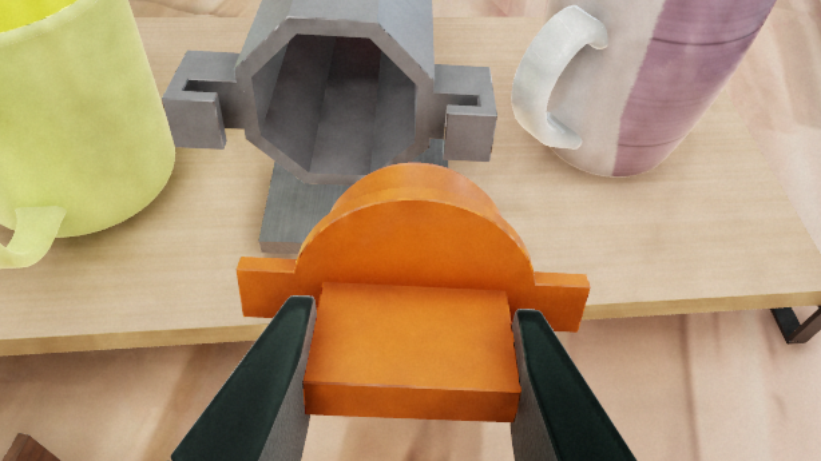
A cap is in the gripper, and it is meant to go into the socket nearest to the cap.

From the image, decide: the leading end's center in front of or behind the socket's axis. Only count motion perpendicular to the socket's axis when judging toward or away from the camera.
Behind

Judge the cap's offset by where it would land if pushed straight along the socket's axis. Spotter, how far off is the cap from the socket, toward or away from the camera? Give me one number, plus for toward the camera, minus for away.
-3.5 mm

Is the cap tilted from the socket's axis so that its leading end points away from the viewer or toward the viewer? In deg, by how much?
8° away

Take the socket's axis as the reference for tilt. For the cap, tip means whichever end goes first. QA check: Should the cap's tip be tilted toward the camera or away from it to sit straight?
The tip should be tilted 8° toward the camera.

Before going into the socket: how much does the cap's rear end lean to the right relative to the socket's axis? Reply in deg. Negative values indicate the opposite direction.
-2

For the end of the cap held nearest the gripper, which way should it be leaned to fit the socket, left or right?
right

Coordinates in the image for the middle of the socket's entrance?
[336, 111]

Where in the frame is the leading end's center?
[415, 234]

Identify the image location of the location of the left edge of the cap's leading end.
[330, 226]

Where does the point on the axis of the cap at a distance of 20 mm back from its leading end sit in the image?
[414, 295]

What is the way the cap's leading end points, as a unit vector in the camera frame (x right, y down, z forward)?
[-0.01, -0.61, 0.79]

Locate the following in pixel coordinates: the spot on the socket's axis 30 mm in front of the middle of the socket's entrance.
[324, 187]

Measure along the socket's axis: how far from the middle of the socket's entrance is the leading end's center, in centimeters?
3.86 cm

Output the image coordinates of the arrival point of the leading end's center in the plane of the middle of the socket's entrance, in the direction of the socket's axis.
[416, 131]
